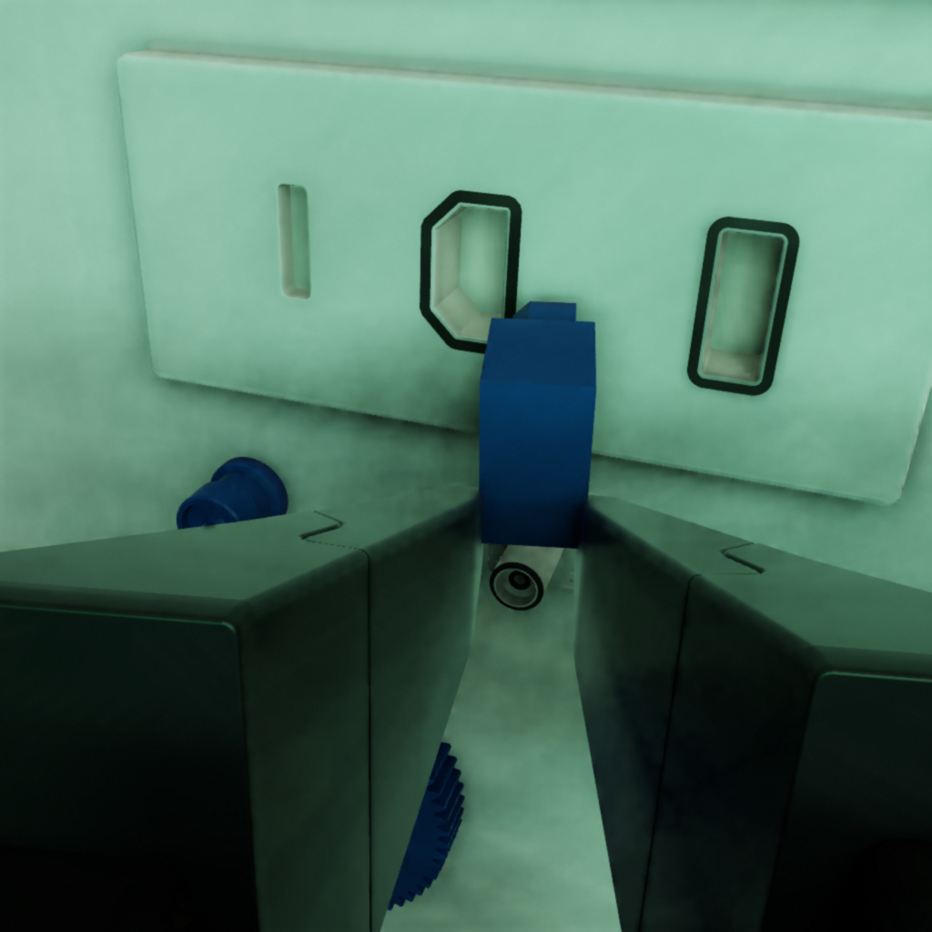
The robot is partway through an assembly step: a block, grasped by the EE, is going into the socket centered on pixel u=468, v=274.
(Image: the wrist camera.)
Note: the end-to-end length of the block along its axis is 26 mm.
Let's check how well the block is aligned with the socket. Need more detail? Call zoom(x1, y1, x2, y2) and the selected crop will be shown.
zoom(370, 120, 800, 550)
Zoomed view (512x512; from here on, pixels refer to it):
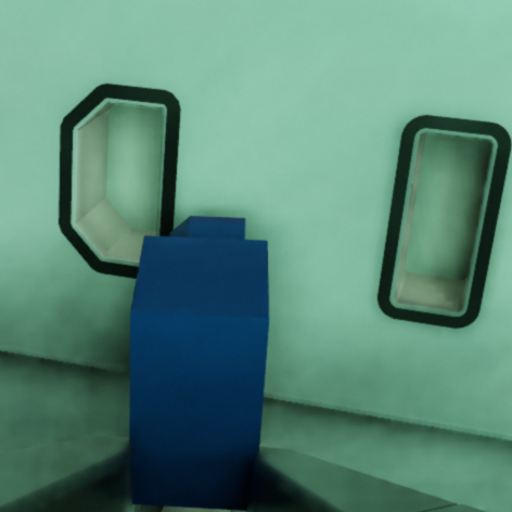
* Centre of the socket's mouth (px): [116, 183]
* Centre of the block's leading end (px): [204, 286]
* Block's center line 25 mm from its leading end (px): [195, 409]
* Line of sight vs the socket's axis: 24°
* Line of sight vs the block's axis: 27°
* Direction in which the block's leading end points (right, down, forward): [0.10, -0.54, 0.83]
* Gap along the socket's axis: 9.8 mm
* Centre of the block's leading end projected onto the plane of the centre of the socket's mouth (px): [225, 258]
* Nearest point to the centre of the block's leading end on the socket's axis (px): [89, 207]
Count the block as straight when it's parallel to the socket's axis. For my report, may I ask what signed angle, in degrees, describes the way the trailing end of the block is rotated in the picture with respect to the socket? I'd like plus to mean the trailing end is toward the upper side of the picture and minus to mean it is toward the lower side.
-6°
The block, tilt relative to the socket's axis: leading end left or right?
Left
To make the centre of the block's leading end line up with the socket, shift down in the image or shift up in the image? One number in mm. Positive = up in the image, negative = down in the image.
7.7
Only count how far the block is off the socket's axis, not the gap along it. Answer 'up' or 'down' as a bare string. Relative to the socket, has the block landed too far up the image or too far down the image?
down
